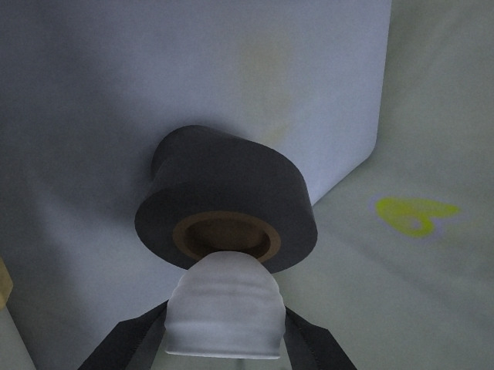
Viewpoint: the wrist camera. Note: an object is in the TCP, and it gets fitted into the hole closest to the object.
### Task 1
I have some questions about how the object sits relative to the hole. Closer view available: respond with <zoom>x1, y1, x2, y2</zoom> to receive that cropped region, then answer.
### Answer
<zoom>150, 180, 340, 370</zoom>
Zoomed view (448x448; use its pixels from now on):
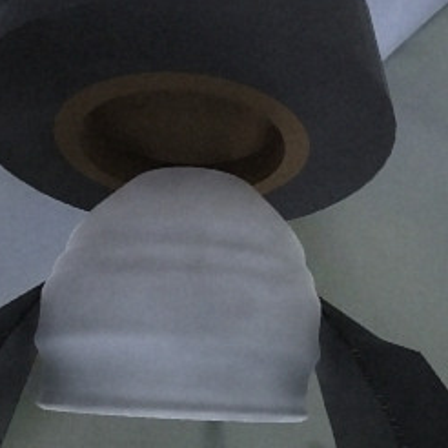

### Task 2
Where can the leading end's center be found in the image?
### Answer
(192, 187)

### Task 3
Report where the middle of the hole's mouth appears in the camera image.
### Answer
(182, 150)

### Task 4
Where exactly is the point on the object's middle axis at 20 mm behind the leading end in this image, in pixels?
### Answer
(185, 274)

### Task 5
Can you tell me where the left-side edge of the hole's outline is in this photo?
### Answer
(78, 141)

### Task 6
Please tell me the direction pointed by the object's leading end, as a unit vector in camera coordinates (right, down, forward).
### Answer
[0.04, -0.78, 0.63]

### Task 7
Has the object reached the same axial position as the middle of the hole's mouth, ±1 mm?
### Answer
No

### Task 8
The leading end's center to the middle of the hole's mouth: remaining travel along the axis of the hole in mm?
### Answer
10 mm

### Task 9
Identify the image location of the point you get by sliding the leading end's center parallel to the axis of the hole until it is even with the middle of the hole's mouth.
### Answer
(196, 152)

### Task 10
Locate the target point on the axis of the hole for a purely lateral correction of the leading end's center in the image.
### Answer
(178, 185)

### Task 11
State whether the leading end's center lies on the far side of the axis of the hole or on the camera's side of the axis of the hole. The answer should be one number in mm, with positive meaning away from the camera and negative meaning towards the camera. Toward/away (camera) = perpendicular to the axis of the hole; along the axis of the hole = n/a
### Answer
+1

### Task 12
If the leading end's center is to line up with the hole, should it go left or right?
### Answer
Left

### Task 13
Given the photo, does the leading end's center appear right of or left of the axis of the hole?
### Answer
Right

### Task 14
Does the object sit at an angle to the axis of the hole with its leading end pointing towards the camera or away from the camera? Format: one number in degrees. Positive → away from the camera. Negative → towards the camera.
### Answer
-6.4

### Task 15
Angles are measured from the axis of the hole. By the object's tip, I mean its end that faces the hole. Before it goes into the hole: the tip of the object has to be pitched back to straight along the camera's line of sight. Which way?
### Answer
Away from the lens

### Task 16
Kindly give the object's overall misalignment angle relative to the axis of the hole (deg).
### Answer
6.4
